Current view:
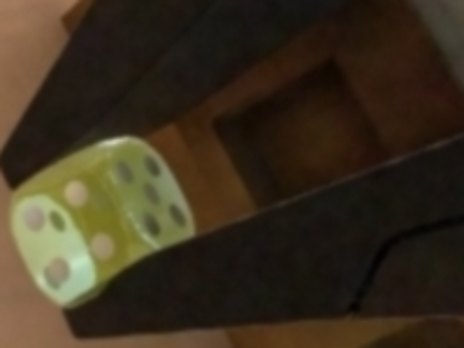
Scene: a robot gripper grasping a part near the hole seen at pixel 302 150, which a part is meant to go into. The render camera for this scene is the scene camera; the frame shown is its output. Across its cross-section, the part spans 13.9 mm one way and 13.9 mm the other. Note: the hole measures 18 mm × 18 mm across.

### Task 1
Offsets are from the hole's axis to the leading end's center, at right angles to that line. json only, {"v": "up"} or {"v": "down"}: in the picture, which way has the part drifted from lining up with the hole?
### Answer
{"v": "down"}
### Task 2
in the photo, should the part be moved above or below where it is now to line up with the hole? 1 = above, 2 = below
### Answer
1
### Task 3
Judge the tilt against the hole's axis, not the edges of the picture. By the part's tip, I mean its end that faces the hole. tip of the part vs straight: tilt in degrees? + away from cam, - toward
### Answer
+4.5°
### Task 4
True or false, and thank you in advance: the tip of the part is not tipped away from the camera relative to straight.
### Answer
False
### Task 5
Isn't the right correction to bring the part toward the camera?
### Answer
Yes
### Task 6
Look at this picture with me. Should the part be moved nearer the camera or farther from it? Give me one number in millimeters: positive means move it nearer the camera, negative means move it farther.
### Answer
+12.6 mm
